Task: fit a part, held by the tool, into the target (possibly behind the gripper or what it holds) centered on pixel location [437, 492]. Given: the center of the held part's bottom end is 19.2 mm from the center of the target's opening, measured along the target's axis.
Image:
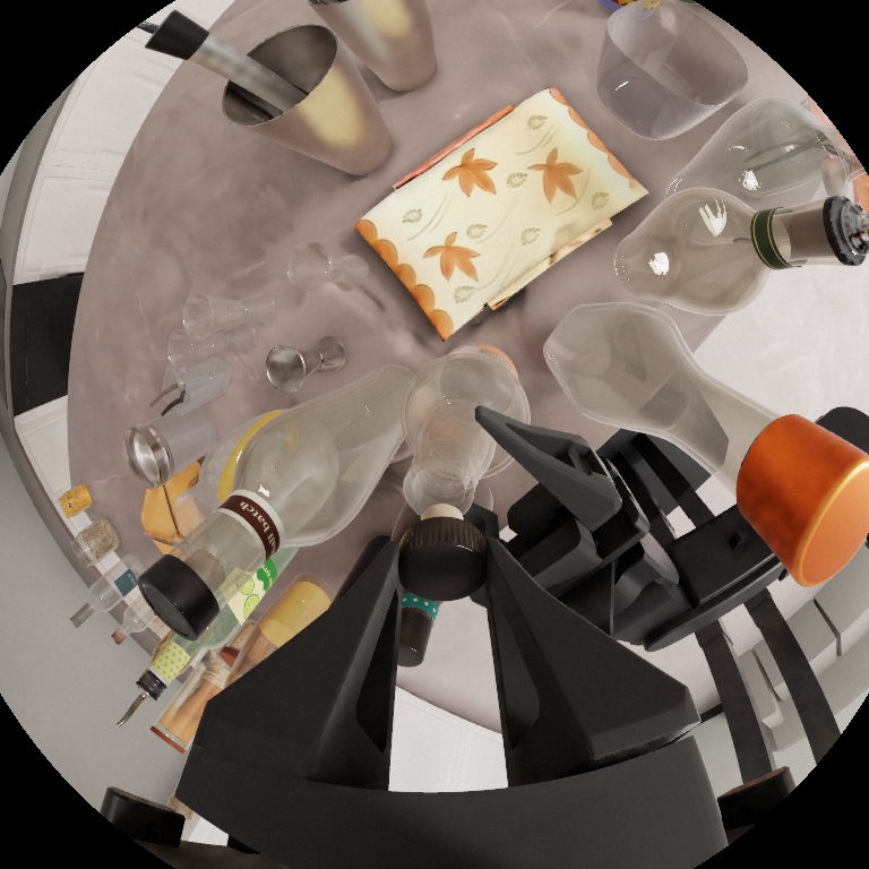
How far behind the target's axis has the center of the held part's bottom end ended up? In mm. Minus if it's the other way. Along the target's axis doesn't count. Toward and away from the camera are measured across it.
-2.0
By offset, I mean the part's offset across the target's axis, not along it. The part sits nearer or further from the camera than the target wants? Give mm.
Nearer, 2.0 mm.
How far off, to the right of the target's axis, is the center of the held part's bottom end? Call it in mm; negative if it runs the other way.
4.8
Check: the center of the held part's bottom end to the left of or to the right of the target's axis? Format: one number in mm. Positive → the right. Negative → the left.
4.8
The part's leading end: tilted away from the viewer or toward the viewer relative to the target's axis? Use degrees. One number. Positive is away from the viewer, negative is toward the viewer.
-2
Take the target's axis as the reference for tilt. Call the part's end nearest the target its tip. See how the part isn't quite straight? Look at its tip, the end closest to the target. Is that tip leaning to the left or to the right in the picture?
Left
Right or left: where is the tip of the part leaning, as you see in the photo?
left
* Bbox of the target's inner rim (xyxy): [410, 467, 464, 515]
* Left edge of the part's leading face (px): [421, 514]
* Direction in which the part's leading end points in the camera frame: [0.00, -0.44, 0.90]
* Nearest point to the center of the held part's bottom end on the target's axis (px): [427, 518]
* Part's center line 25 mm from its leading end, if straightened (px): [427, 564]
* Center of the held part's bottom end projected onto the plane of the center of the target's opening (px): [449, 492]
